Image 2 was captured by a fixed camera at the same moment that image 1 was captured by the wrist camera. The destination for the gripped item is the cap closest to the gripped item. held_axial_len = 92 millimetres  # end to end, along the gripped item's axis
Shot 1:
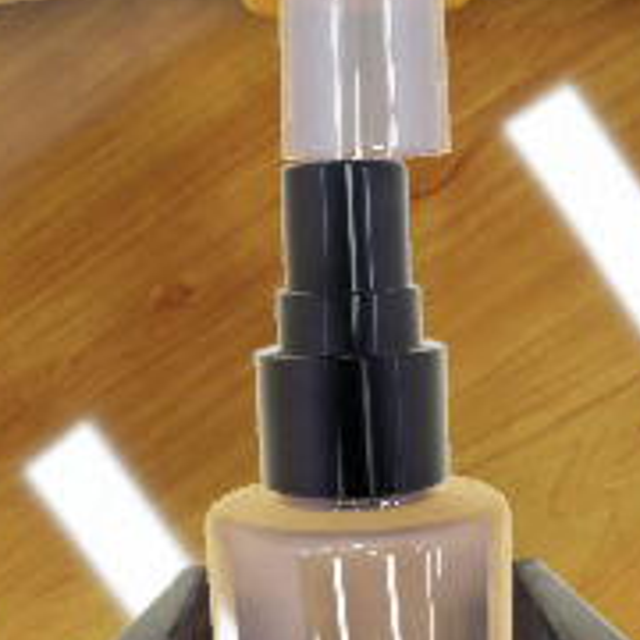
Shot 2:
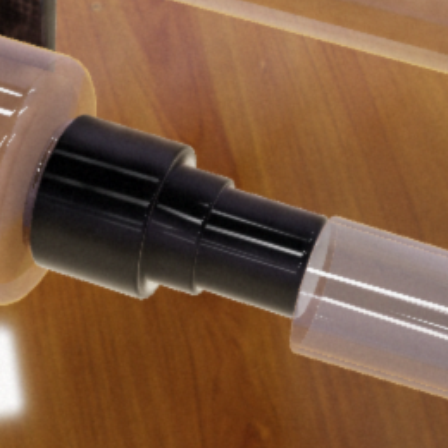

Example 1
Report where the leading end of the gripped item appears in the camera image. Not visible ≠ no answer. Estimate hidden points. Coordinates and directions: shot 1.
(343,163)

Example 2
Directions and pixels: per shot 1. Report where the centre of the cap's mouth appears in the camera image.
(366,154)

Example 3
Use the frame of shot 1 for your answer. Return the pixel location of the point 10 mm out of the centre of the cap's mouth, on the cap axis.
(369,239)

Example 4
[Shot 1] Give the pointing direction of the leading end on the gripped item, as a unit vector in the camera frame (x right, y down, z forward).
[-0.03, -0.98, -0.18]

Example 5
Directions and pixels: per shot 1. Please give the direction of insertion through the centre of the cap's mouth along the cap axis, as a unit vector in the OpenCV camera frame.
[-0.03, -0.98, -0.20]

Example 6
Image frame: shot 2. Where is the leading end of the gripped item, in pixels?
(314,269)

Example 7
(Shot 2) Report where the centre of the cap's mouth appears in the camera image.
(314,284)

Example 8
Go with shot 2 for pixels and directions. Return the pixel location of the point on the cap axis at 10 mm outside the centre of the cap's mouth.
(245,263)

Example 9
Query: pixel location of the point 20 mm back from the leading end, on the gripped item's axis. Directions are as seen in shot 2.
(178,226)

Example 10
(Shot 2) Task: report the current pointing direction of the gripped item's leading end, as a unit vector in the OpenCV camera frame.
[0.93, 0.30, -0.21]

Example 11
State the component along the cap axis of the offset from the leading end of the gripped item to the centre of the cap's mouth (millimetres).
1

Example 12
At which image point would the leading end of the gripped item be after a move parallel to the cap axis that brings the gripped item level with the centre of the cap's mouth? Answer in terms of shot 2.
(320,270)

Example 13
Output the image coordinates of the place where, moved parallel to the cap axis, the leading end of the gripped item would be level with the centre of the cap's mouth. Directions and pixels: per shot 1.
(343,155)

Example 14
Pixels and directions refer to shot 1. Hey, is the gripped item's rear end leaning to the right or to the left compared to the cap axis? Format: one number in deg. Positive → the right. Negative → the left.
0.0

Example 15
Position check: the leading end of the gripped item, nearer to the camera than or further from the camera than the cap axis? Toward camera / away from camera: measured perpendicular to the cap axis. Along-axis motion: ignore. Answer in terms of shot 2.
Further

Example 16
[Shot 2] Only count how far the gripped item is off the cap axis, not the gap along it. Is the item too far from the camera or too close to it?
Too far from the camera, by 2 mm.
